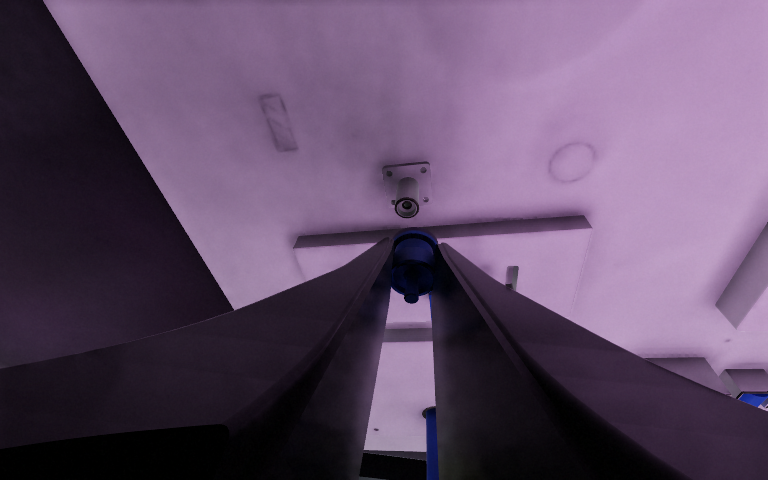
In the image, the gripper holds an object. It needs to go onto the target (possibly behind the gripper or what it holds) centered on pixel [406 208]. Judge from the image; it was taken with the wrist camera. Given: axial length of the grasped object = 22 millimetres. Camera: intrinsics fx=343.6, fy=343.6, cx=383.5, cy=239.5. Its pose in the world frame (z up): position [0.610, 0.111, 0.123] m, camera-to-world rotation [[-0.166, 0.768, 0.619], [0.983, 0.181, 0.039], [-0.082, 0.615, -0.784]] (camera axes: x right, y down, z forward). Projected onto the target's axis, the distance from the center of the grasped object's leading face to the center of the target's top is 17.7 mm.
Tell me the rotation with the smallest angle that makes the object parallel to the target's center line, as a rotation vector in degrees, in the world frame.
[-1, 1, 0]
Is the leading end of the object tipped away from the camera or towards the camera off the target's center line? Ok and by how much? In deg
2 degrees away
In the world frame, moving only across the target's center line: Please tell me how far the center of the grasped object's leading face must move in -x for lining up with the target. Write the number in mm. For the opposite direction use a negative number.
1
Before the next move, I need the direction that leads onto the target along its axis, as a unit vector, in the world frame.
[0.00, 0.00, -1.00]
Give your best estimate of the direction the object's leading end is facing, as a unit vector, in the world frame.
[0.02, 0.03, -1.00]
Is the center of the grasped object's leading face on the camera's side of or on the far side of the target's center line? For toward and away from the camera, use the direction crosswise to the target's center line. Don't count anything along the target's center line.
Far side
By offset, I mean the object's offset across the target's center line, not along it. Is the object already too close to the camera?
No
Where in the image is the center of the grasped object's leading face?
[414, 245]
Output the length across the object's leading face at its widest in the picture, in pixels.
48
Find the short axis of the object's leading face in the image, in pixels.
38
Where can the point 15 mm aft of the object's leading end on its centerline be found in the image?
[412, 279]
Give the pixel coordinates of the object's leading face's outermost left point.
[390, 244]
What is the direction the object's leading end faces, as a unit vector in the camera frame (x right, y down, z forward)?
[0.10, -0.59, 0.80]
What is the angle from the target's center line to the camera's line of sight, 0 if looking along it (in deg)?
33
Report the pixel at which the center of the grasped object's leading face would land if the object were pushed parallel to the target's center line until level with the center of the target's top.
[414, 213]
